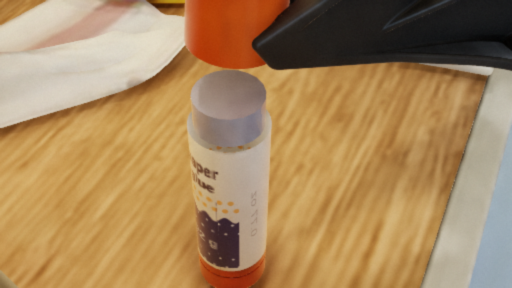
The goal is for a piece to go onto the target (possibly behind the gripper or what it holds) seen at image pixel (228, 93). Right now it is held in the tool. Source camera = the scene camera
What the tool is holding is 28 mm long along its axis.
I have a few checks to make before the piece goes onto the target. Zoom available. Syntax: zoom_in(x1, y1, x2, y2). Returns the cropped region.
zoom_in(130, 0, 340, 210)
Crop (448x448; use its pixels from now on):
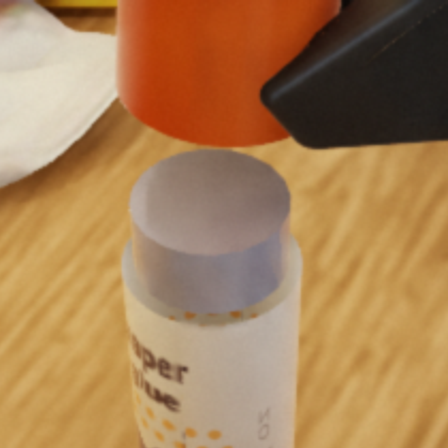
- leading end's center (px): [221, 86]
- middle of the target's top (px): [209, 199]
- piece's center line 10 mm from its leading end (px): [227, 16]
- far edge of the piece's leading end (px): [219, 30]
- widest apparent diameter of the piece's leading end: 213 px
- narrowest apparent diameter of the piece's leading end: 117 px
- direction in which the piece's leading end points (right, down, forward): [-0.09, 0.74, 0.67]

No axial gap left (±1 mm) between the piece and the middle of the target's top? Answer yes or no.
no
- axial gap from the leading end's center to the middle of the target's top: 18.1 mm
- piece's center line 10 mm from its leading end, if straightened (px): [220, 19]
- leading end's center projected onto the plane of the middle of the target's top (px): [223, 195]

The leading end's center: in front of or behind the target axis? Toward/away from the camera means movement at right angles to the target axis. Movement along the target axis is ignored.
behind

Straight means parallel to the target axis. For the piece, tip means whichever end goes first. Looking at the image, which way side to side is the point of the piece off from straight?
Left

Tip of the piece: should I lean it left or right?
Right.

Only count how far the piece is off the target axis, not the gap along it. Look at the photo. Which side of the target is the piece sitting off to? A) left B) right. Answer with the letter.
B

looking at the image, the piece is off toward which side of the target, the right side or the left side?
the right side

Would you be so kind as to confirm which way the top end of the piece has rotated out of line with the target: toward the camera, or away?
Away
